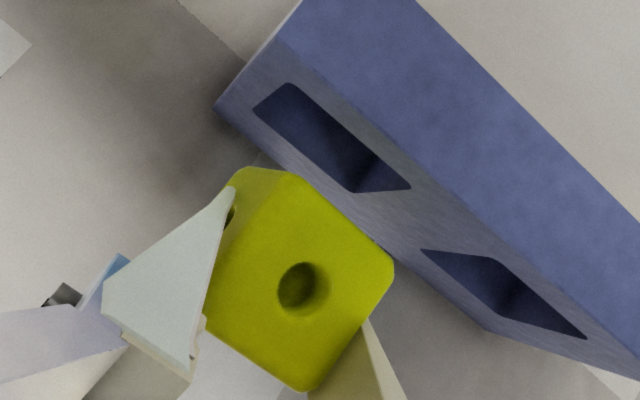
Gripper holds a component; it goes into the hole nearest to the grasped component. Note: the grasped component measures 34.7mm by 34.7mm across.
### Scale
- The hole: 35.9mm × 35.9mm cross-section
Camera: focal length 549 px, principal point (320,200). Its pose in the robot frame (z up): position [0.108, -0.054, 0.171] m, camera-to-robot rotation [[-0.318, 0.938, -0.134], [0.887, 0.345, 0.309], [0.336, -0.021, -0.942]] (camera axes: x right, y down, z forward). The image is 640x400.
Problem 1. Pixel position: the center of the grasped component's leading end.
(319,211)
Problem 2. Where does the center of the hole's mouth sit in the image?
(325,146)
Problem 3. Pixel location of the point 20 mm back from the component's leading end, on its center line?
(266,280)
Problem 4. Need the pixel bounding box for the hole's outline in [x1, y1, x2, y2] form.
[249, 79, 415, 193]
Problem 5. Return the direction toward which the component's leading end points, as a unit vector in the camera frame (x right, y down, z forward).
[0.59, -0.78, 0.19]
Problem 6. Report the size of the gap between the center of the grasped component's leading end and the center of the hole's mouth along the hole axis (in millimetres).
13.9
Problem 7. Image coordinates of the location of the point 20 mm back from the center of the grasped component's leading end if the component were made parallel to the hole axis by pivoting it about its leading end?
(268,282)
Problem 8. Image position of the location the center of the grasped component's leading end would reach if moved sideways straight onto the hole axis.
(291,192)
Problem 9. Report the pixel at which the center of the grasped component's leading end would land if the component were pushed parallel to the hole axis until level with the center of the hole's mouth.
(352,164)
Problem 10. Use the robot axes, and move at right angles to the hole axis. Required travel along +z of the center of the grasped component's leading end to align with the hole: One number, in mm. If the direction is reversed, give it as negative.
-2.5
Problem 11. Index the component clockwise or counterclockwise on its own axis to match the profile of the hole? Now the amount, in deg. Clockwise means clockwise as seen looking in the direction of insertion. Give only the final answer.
8.6° counterclockwise
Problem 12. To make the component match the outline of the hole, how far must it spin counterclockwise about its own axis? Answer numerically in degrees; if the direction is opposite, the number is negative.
8.6
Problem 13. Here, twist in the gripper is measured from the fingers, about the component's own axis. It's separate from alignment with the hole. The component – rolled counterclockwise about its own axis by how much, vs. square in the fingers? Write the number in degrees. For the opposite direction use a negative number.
-8.1
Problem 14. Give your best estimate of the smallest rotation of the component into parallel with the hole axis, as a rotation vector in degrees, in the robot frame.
[-1, -2, 1]
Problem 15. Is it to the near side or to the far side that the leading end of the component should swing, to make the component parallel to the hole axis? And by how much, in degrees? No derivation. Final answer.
1.5° to the far side
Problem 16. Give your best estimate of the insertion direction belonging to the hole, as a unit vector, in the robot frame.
[-0.96, 0.29, 0.00]
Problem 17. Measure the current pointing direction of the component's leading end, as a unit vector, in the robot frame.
[-0.95, 0.31, 0.03]
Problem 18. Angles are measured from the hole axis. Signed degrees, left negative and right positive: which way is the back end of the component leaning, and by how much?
-1.6°
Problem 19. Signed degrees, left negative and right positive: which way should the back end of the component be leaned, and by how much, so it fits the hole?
+1.6°
